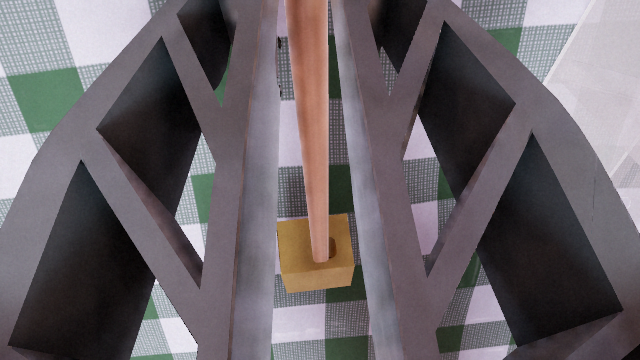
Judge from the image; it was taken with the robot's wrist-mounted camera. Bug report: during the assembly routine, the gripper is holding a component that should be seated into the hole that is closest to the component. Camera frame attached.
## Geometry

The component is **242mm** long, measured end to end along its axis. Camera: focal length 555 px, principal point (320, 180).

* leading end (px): (320, 255)
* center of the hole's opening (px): (325, 248)
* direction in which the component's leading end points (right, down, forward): [0.02, 0.37, 0.93]

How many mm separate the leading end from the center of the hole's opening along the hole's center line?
Hard to tell from nearly end-on: about 0 to 14 mm. A look from the side would settle it.
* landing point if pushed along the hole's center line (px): (320, 257)

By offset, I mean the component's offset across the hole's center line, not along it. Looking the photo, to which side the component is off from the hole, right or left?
Left

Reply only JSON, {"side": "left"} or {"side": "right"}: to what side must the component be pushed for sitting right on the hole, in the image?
{"side": "right"}

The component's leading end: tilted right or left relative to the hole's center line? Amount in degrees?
0 deg

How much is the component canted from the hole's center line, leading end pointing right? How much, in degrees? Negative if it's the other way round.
0

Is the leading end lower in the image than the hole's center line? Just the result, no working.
yes

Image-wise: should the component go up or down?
Up
